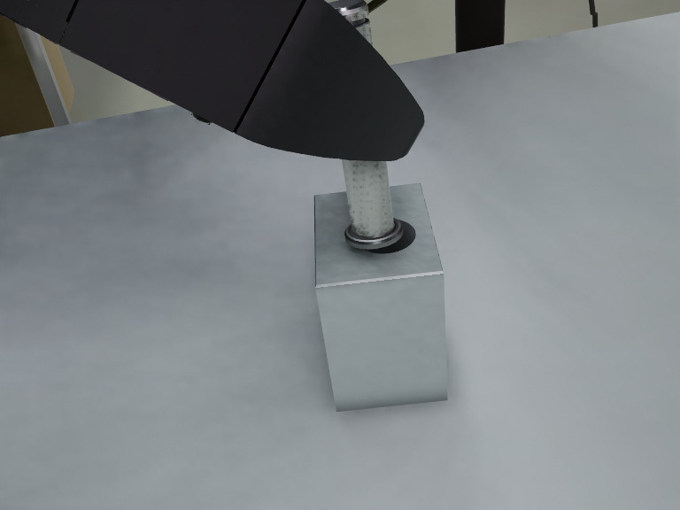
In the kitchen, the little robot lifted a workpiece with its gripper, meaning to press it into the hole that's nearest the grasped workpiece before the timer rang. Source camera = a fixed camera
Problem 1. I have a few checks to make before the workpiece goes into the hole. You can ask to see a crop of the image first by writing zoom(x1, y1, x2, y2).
zoom(280, 140, 430, 290)
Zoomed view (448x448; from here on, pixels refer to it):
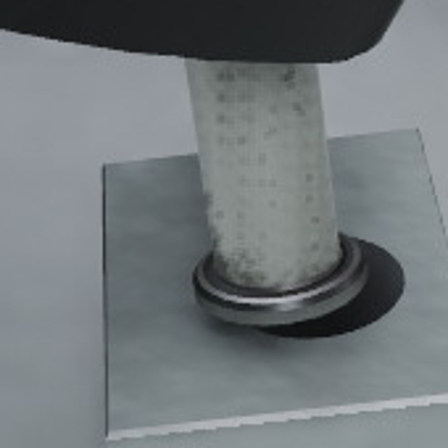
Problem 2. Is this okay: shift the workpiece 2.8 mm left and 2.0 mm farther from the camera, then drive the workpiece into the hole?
Not yet. That move goes the wrong way. Swing the workpiece's upper end 6° closer to the camera, pivoting on its lower end. Move the workpiece 2.8 mm right and 2.0 mm farther from the camera. Then slide it straight in.
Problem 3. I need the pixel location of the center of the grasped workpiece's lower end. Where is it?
(281, 284)
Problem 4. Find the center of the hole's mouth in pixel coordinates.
(313, 284)
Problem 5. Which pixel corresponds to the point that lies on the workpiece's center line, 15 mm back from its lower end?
(259, 126)
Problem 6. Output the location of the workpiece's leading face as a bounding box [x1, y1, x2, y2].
[195, 242, 367, 328]
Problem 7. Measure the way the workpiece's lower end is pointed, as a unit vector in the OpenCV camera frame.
[0.14, 0.86, 0.50]
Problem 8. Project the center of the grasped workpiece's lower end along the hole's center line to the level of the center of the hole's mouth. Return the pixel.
(282, 301)
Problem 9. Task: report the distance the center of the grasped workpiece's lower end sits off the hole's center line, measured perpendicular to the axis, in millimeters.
3.5 mm
